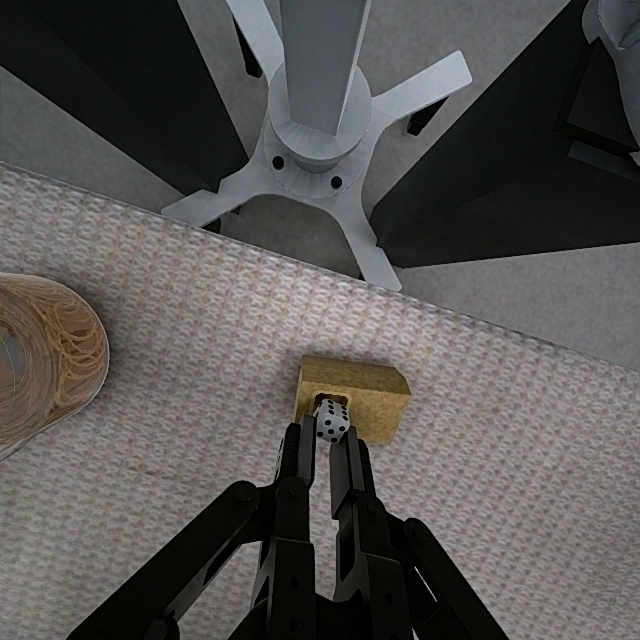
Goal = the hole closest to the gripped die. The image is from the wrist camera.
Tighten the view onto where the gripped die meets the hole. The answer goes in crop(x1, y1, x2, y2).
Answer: crop(290, 370, 390, 470)
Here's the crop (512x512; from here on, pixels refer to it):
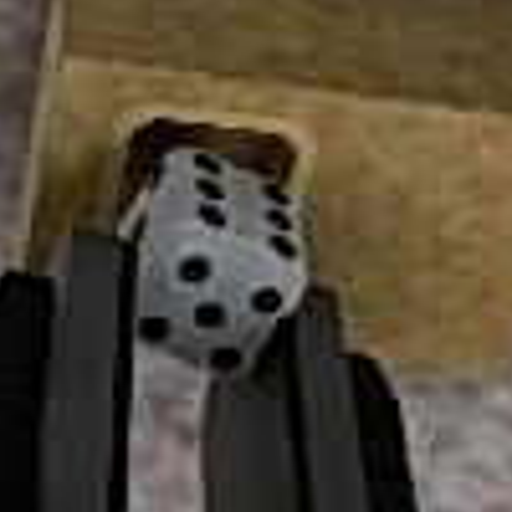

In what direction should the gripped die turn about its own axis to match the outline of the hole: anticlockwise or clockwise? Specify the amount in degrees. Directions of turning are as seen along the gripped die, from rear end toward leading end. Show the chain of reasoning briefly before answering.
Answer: Across its leading end, its midline runs from x=140, y=183 to x=263, y=237
Matched to the hole, that would run from x=132, y=201 to x=272, y=219
So it's rolled about 19° clockwise
So: 19° anticlockwise

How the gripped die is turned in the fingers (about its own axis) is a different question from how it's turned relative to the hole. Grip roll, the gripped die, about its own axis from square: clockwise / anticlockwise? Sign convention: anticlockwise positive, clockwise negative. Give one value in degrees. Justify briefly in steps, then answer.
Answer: Across its leading end, its midline runs from x=140, y=183 to x=263, y=237
Square in the fingers, that would run from x=135, y=192 to x=269, y=227
So it's rolled about 10° clockwise
So: -10

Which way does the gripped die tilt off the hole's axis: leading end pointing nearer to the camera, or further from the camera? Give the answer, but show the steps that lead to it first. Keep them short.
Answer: Leading end at x=202, y=210
10 mm back along its center line: x=207, y=276
If it were straight, that would be at x=205, y=287
The difference has a component of 9.6 px nearer to the camera
At about 7.19 px/mm, that's 9.6 / 7.19 = 1.3 mm
Its rear end leans asin(1.3 / 10) = 7° that way, so its leading end points further from the camera
So: Further
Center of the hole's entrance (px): x=203, y=187
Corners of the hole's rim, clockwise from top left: x=135, y=115, x=303, y=136, x=268, y=255, x=108, y=236
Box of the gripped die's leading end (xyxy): [106, 130, 299, 287]
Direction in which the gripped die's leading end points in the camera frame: [-0.02, -0.38, 0.93]
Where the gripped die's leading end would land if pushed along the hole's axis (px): x=201, y=188
